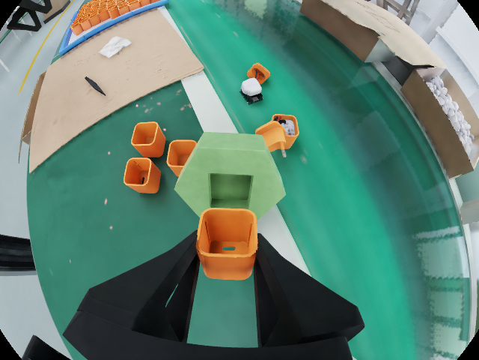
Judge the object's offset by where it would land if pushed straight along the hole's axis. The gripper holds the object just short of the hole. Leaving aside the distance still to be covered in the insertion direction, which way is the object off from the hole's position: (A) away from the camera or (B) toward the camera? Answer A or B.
B
